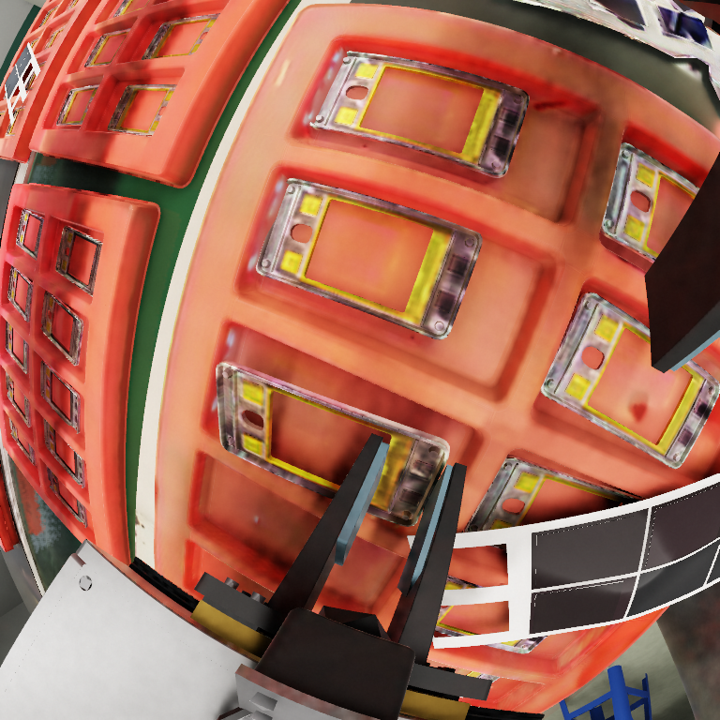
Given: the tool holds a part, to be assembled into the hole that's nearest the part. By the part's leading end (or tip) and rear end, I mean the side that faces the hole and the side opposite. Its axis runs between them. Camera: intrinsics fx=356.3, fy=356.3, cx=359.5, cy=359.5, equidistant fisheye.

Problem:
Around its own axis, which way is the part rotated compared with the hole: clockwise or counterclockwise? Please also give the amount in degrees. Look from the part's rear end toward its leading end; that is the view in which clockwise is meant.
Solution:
5° counterclockwise
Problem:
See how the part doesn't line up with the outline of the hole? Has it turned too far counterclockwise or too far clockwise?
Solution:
counterclockwise
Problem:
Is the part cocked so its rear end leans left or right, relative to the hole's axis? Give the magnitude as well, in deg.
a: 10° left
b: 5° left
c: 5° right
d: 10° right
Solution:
b
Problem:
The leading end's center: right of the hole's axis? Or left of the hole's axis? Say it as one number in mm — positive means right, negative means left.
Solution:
3.6
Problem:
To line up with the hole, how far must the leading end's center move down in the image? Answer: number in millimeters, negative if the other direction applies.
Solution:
3.0
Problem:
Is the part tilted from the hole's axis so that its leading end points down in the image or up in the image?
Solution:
Up
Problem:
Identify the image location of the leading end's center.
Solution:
x=319, y=444
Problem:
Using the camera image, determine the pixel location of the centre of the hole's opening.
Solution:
x=324, y=436
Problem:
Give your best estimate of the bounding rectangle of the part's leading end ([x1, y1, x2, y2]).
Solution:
[222, 354, 454, 522]
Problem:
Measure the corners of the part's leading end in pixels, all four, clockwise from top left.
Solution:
x=222, y=354, x=454, y=439, x=415, y=522, x=226, y=442
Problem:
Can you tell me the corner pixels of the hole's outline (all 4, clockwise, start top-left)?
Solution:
x=228, y=316, x=491, y=433, x=424, y=546, x=201, y=432
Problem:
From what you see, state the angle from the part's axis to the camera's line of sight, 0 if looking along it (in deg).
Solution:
46
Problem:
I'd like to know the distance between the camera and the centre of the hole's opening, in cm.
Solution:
15.9 cm
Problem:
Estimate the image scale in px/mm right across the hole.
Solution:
2.1
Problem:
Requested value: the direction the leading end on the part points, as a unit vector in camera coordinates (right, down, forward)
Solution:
[0.33, -0.41, 0.85]
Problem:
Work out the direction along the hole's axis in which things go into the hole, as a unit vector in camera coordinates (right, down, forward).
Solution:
[0.26, -0.16, 0.95]
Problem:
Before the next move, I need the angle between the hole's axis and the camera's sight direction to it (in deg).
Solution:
30
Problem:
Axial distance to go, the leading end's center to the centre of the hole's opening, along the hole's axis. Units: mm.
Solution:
15.1 mm
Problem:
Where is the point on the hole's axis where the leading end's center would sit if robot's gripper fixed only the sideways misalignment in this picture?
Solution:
x=311, y=449
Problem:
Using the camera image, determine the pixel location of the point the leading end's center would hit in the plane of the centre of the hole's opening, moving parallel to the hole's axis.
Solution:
x=332, y=431
